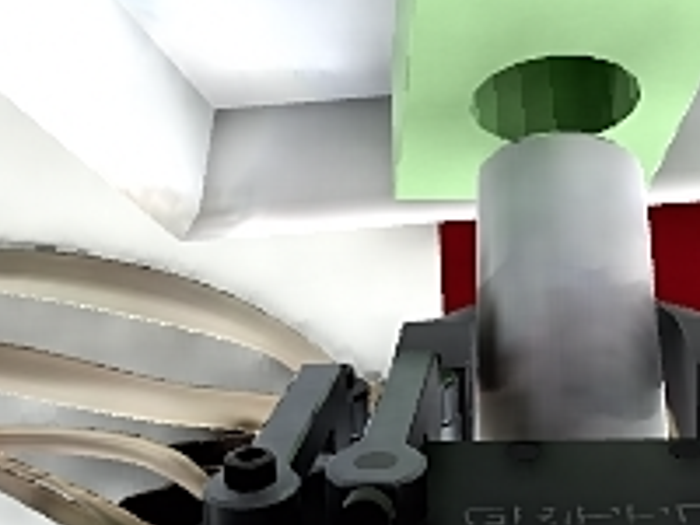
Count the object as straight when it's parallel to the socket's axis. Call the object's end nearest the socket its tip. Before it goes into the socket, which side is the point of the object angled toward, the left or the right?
It's angled toward the right.
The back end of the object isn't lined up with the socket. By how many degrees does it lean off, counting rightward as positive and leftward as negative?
-3°
